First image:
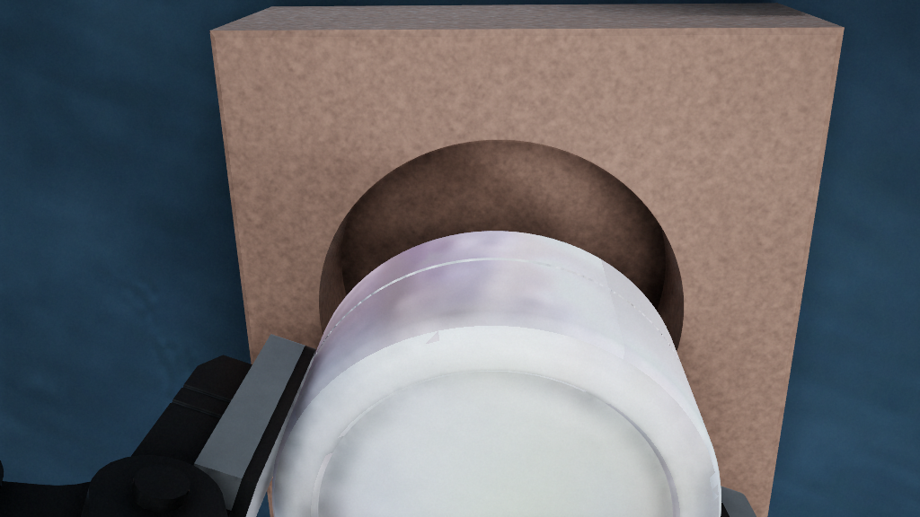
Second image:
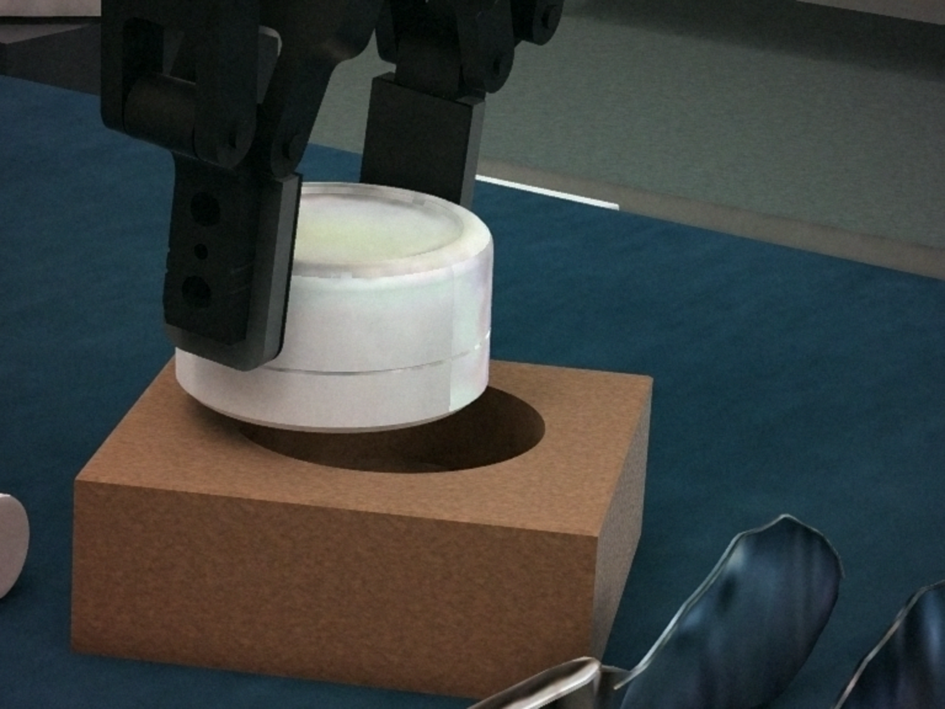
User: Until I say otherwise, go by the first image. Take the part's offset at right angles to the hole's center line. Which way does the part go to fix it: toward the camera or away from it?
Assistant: Toward the camera, 11.3 mm.
